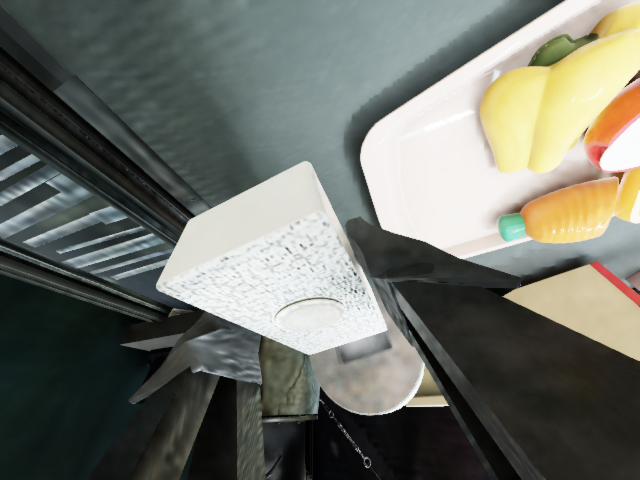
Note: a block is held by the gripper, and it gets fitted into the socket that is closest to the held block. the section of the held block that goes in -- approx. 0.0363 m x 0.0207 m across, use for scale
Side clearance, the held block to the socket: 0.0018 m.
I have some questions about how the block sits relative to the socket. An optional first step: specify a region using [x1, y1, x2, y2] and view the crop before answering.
[180, 110, 500, 430]
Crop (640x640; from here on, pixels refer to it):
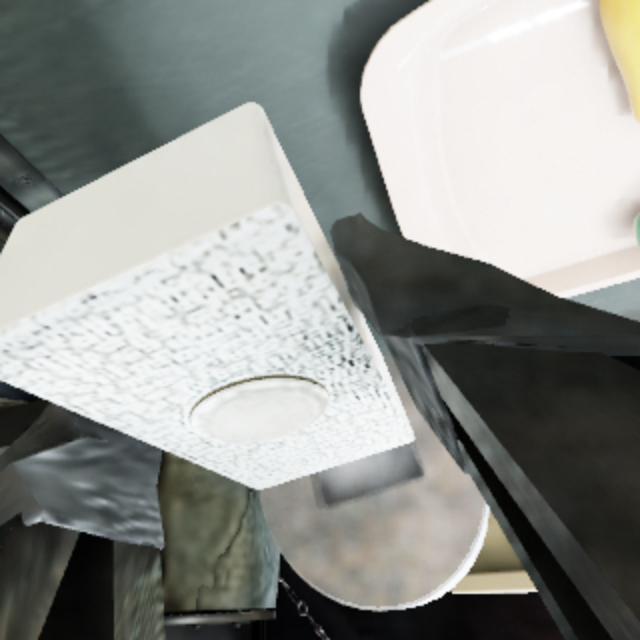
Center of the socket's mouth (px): (358, 456)
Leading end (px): (322, 419)
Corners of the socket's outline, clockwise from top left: (302, 440), (396, 406), (425, 475), (317, 510)
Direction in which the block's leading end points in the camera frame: [0.39, 0.61, 0.69]
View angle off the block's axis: 24°
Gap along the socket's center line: 65 mm
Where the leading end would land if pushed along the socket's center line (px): (382, 479)

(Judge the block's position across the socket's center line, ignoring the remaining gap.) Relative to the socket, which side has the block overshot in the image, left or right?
Right

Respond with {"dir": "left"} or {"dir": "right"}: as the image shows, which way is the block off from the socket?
{"dir": "right"}

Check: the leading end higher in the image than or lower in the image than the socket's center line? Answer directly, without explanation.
Lower

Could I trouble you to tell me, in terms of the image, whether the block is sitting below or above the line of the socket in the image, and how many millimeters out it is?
Below, 8 mm

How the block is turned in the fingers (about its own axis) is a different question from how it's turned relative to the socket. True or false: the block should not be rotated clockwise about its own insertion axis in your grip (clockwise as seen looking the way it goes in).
True
